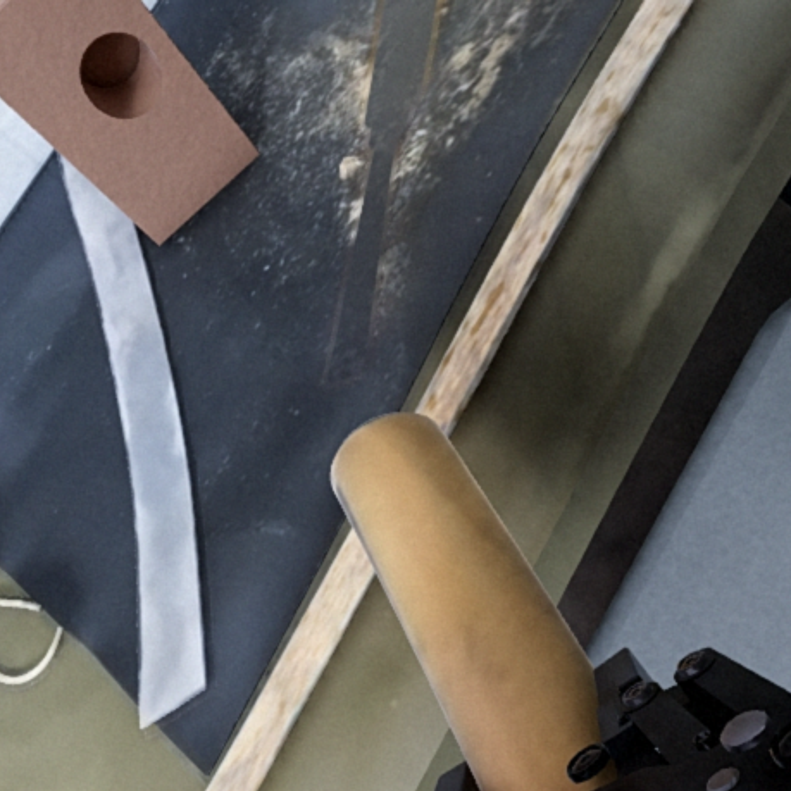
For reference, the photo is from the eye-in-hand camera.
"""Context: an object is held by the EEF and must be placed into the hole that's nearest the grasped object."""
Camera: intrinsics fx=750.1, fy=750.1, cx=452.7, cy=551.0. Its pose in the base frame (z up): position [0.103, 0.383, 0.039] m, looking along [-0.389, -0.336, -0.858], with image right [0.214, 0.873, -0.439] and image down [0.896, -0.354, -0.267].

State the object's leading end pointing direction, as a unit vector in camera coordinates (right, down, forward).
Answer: [-0.41, -0.72, 0.55]

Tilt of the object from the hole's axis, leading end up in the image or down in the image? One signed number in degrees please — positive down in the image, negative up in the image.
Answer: 3

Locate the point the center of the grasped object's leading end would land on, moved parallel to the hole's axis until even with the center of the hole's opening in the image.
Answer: [121, 77]

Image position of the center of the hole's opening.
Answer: [122, 77]

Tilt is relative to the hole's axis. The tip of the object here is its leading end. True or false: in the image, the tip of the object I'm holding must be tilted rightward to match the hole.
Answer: False

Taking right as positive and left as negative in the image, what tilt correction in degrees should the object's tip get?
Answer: -6°

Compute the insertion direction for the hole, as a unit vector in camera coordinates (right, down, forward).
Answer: [-0.50, -0.72, 0.48]

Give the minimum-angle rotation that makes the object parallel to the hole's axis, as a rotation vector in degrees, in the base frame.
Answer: [-2, 6, 3]

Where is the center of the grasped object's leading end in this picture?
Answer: [383, 451]

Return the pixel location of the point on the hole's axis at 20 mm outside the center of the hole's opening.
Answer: [136, 97]

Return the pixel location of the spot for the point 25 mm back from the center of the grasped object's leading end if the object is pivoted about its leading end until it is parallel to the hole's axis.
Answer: [430, 518]

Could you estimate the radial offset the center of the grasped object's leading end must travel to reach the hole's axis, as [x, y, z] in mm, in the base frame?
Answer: [-0.2, 0.4, -0.1]

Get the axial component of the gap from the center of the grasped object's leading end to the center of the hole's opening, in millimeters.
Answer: 236 mm

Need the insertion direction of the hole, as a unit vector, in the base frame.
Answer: [-0.94, -0.35, 0.00]
